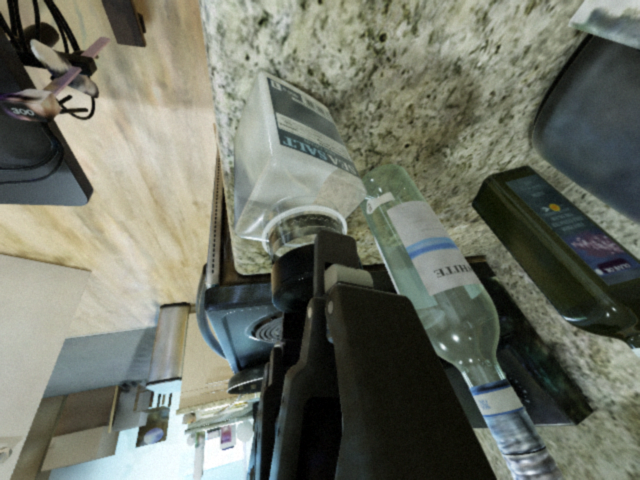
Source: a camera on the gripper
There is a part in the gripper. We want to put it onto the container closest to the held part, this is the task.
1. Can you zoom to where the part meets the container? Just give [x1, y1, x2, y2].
[230, 160, 410, 340]
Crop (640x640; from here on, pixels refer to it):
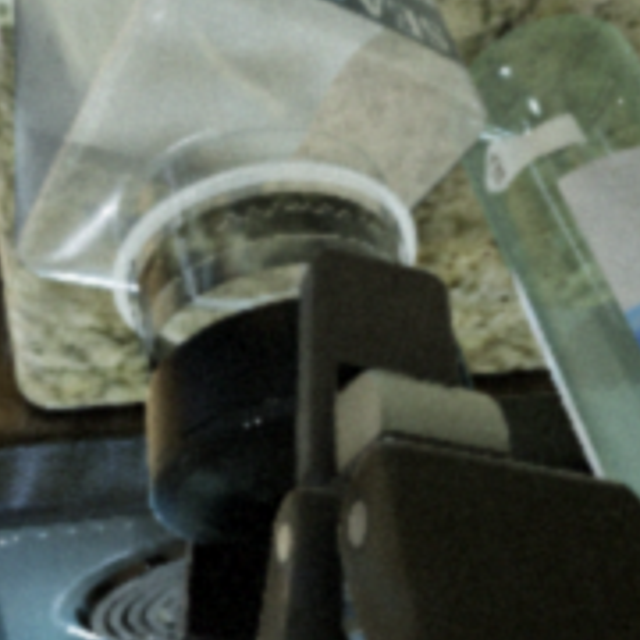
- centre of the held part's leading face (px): [307, 387]
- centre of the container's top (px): [285, 348]
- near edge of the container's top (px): [265, 263]
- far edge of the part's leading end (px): [321, 454]
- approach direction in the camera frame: [-0.21, -0.79, 0.58]
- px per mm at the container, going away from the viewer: 3.1
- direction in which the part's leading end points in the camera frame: [-0.14, -0.79, 0.60]
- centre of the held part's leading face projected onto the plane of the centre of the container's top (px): [301, 361]
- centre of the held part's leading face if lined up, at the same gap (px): [291, 374]

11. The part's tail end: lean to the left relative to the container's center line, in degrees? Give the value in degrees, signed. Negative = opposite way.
+4

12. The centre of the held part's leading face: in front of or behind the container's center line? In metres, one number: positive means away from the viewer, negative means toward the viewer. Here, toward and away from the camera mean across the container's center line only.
+0.006

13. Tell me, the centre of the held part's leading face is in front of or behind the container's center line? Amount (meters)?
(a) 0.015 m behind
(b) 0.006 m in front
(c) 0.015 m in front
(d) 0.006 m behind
d
